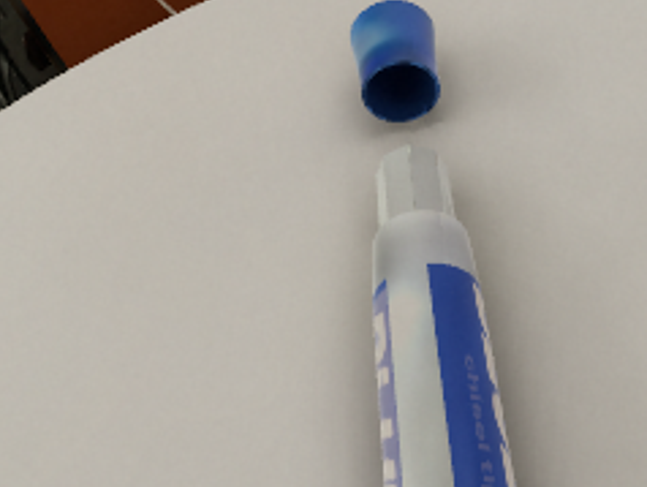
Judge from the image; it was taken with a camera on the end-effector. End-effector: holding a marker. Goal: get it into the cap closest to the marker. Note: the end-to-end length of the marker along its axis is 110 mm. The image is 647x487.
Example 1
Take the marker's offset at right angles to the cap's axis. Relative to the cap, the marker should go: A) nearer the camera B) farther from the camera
A

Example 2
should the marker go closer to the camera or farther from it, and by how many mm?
closer to the camera, 4.0 mm

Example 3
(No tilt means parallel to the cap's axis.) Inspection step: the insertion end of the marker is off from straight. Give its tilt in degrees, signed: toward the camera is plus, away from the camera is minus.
-2.1°

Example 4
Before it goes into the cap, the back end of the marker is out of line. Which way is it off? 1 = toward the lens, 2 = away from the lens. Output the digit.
1

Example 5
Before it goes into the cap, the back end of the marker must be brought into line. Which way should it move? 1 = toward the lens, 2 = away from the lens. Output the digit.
2
